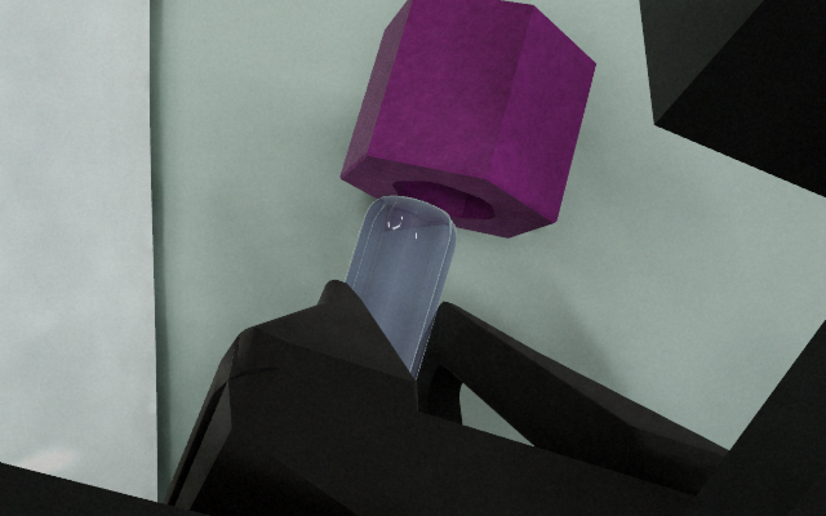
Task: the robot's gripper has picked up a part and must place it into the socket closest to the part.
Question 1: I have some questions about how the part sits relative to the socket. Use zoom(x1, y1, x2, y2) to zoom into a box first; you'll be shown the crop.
zoom(300, 120, 530, 350)
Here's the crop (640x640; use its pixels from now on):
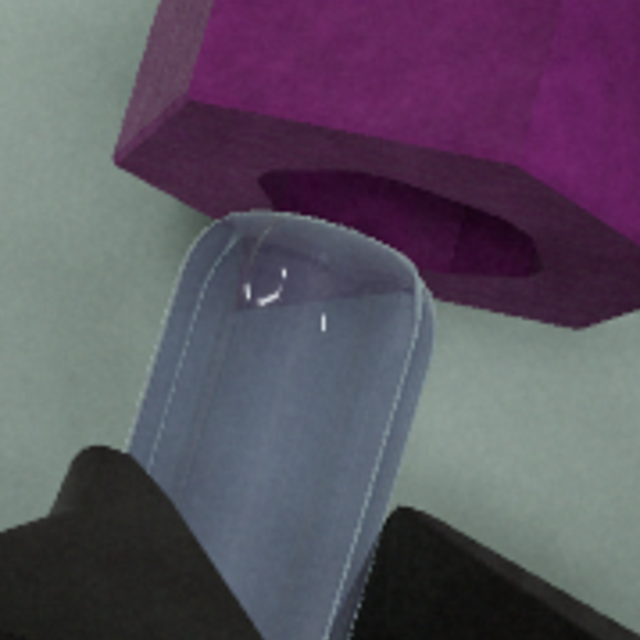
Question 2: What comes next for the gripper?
Shift the part 4.6 mm right and 2.9 mm closer to the camera. Then push it straight in.
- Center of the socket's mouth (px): [400, 225]
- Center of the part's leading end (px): [329, 232]
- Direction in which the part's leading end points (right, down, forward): [0.28, -0.94, 0.18]
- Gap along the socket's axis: 1.2 mm
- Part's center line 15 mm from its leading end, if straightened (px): [272, 436]
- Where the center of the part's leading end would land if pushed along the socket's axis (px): [334, 217]
